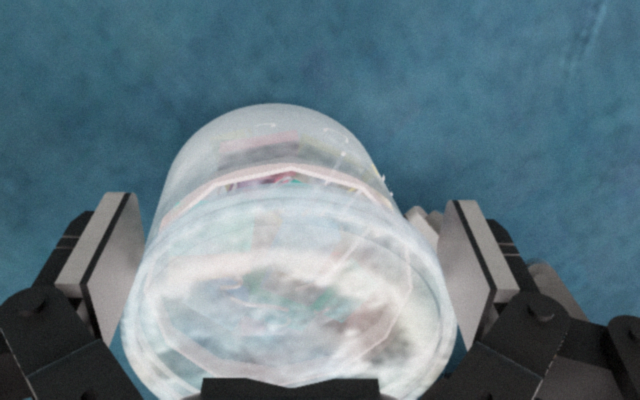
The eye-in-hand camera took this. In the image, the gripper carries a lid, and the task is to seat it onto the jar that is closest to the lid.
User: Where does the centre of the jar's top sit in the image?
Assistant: (282, 290)
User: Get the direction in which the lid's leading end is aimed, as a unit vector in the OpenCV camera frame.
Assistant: [-0.03, -0.56, 0.83]
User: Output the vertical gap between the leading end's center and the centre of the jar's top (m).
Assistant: 0.0144 m
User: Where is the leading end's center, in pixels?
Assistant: (291, 315)
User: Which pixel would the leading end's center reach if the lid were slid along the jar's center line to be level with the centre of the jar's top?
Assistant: (288, 288)
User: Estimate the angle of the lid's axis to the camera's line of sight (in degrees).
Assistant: 46.5°
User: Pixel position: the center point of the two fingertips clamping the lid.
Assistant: (293, 210)
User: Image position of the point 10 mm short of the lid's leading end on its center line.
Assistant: (290, 339)
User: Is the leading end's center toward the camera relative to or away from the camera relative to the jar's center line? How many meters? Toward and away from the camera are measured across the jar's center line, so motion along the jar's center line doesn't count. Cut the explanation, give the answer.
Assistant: Toward, 0.0005 m
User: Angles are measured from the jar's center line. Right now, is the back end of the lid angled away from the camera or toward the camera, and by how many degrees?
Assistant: Away from the camera, 5.8 degrees
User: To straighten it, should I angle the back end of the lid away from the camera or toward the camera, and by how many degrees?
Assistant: Toward the camera, 5.8 degrees
